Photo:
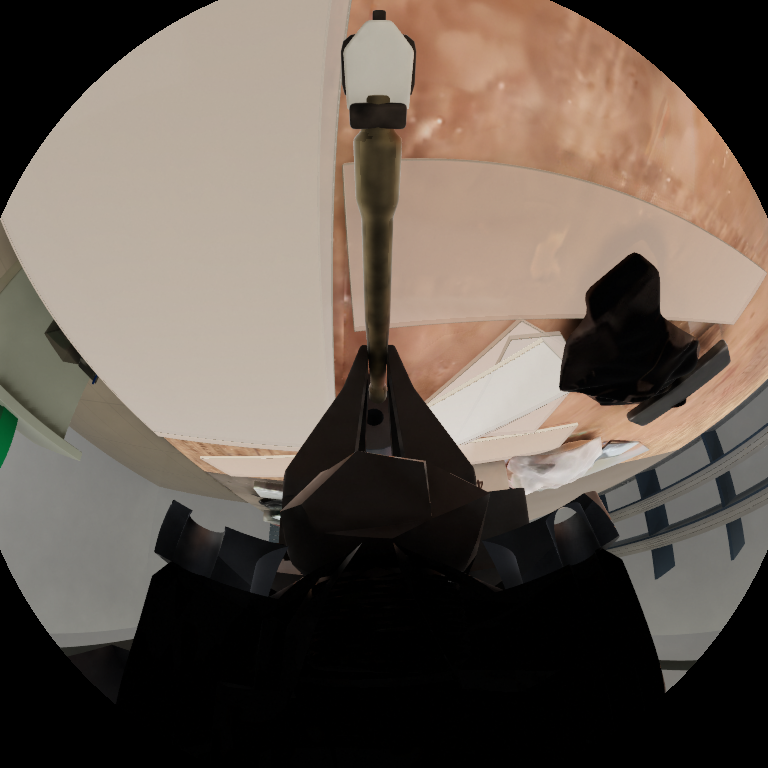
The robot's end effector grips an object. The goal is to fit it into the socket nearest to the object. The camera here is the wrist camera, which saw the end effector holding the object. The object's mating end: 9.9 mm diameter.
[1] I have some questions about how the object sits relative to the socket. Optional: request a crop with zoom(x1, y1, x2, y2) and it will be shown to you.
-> zoom(320, 340, 430, 450)
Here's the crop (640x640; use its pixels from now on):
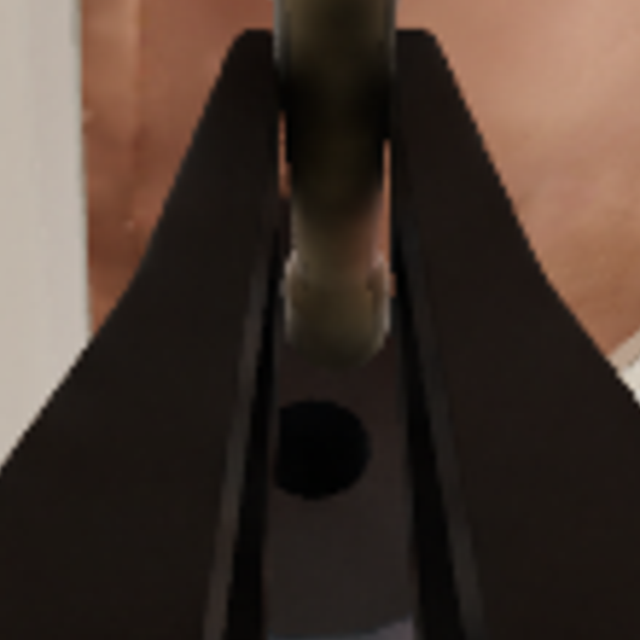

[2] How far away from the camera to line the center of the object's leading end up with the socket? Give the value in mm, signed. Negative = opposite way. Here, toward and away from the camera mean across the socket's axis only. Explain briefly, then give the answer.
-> Leading end at (336, 329), socket at (314, 448)
Gap along the axis ≈ 20.0 mm
Pushed straight in, it lands at (335, 427)
Its miss has a component of 21.1 px away from the camera
Scale that way ≈ 8.06 px/mm
Offset = 21.1 / 8.06 = 2.6 mm
=> -2.6

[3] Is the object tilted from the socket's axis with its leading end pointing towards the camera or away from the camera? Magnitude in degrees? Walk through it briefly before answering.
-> If it were straight, the object would be seen about 32° from end-on
It's seen about 28° from end-on
Its tail end leans 32 - 28 = 4° towards the camera, so its leading end points away from the camera
=> Away, 4°
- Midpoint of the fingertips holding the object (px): (334, 74)
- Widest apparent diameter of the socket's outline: 114 px
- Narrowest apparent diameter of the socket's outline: 100 px
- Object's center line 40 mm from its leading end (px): (335, 88)
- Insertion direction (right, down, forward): [-0.03, 0.57, 0.82]
